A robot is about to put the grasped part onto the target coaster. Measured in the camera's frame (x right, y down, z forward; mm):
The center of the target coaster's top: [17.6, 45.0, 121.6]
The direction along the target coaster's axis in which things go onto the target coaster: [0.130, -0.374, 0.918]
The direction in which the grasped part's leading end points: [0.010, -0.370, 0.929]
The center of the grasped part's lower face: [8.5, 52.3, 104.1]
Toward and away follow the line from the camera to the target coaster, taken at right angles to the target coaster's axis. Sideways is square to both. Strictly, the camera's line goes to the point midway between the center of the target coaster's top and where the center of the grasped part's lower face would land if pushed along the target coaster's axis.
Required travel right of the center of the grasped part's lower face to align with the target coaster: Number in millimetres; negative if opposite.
6.6
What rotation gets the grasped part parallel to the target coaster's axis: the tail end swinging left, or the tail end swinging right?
left
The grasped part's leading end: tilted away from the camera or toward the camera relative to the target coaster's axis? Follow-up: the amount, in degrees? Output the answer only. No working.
0°
